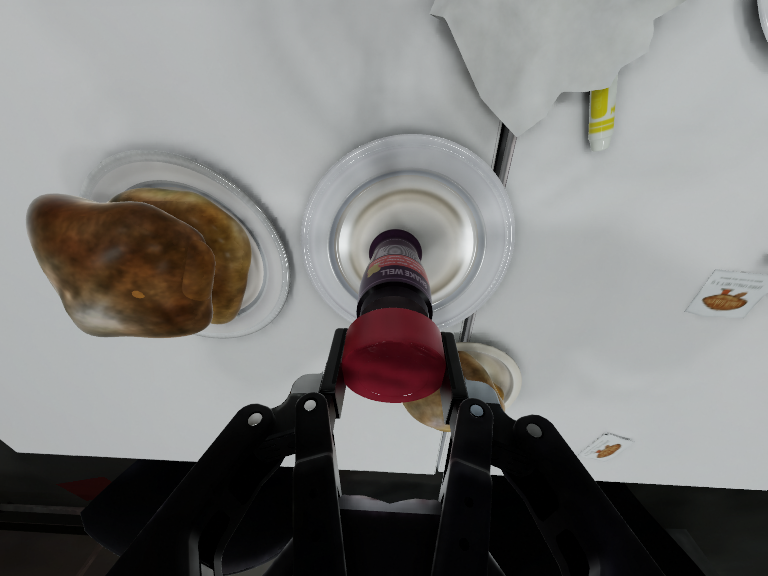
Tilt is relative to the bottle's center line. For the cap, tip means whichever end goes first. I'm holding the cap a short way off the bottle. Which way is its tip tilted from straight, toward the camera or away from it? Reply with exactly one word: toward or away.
toward
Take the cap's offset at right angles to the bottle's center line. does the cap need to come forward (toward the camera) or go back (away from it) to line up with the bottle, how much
back, 5 mm
